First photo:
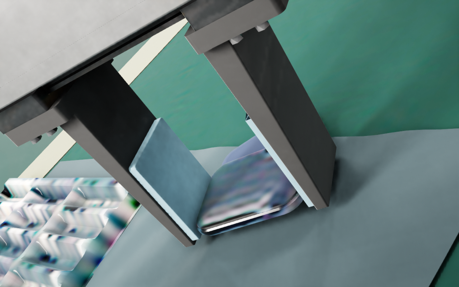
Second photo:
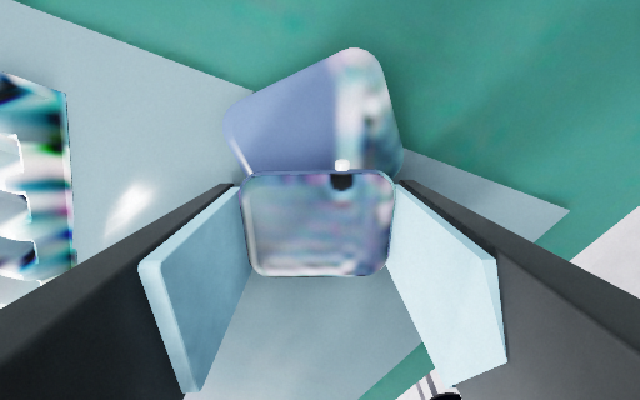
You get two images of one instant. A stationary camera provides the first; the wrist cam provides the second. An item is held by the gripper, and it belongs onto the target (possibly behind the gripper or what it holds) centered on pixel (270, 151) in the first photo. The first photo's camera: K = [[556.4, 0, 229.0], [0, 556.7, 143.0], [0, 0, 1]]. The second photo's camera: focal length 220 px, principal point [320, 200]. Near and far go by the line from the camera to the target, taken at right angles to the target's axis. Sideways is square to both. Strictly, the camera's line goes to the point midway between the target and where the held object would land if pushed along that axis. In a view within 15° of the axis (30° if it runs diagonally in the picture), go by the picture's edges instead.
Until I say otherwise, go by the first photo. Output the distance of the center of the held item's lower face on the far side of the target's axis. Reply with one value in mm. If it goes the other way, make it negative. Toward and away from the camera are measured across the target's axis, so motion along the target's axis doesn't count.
-18
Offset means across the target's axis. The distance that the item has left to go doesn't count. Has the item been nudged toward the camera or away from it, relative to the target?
Toward it
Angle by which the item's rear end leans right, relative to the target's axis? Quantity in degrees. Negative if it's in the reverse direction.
1
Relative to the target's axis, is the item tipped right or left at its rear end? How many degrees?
Right, 1°
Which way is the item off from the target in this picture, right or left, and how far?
Left, 12 mm
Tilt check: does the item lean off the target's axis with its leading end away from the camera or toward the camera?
Toward
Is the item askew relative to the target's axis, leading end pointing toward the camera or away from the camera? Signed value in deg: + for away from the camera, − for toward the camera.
-2
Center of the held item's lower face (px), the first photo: [259, 188]
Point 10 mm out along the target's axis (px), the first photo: [257, 134]
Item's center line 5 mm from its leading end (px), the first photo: [251, 179]
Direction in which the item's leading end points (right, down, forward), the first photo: [0.56, 0.70, 0.45]
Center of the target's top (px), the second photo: [316, 146]
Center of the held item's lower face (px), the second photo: [317, 218]
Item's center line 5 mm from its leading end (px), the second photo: [317, 226]
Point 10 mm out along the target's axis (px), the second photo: [316, 153]
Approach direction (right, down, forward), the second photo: [-0.02, -0.39, 0.92]
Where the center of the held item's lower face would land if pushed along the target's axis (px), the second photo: [317, 215]
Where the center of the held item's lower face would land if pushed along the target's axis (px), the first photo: [262, 192]
